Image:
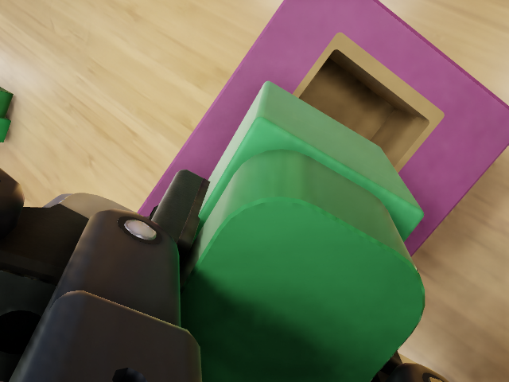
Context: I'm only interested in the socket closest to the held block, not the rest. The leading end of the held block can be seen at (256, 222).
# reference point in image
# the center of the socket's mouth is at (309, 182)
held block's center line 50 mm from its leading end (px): (238, 359)
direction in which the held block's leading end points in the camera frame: [0.06, -0.36, 0.93]
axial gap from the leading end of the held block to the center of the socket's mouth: 14.5 mm
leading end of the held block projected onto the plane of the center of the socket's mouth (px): (256, 205)
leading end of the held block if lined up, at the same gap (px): (315, 197)

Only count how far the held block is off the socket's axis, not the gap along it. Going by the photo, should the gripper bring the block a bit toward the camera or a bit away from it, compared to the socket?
A bit toward the camera, 3.8 mm.

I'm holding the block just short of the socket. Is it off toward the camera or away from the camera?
It's off away from the camera.

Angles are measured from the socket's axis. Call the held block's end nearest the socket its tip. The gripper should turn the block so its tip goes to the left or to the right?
So the tip goes to the left.

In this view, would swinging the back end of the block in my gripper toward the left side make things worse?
Yes

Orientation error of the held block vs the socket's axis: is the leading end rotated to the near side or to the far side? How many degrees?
near side, 5 deg

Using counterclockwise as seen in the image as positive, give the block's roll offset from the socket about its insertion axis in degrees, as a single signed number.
6

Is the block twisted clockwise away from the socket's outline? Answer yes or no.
No

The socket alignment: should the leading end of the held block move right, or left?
right

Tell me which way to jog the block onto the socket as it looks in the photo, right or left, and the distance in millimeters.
Right, 15.3 millimeters
